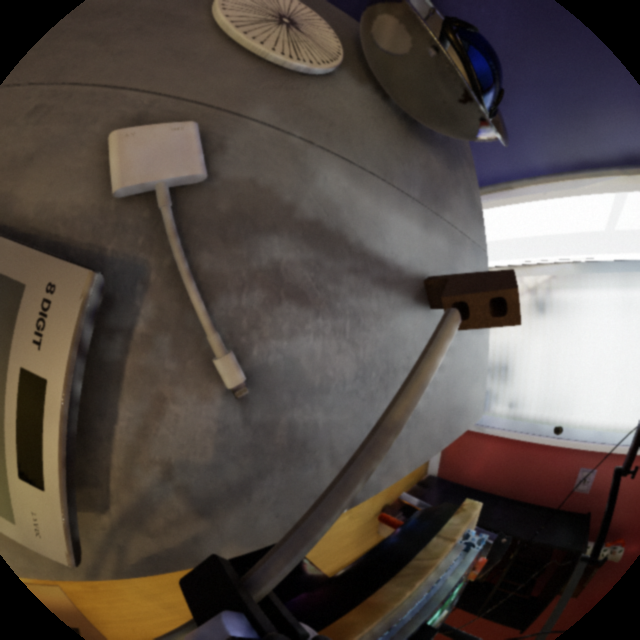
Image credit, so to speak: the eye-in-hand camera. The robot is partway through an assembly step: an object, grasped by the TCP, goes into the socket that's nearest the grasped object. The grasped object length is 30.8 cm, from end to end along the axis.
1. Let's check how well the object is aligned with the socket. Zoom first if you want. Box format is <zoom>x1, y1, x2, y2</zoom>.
<zoom>400, 260, 500, 360</zoom>
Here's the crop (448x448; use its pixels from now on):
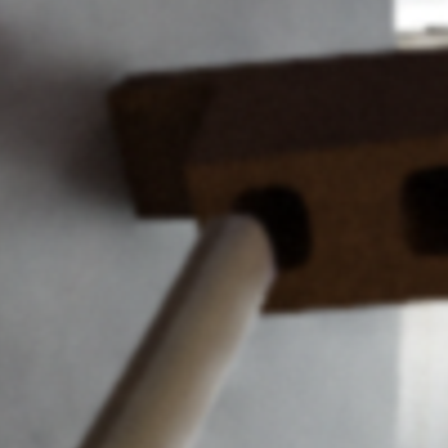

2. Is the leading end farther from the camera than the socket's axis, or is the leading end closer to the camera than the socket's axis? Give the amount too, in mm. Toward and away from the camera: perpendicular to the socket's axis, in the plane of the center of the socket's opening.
closer, 4.4 mm

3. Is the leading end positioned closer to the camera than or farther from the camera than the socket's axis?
closer

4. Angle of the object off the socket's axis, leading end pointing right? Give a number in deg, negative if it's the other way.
8

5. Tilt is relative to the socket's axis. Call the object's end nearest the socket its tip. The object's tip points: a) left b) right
b

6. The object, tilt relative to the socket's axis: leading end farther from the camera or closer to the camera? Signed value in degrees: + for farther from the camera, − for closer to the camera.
-13

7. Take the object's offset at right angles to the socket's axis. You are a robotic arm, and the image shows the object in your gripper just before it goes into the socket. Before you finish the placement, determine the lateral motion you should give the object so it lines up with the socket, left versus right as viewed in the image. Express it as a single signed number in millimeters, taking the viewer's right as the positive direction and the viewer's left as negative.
+3.0 mm

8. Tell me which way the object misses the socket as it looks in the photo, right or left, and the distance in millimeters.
Left, 3.0 millimeters
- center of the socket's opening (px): (270, 229)
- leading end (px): (242, 246)
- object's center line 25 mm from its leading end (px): (168, 379)
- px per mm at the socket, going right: 7.1
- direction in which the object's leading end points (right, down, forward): [0.64, -0.60, 0.49]
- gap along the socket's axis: 15.6 mm
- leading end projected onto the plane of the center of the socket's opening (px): (257, 194)
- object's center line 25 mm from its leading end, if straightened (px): (207, 351)
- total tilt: 15°
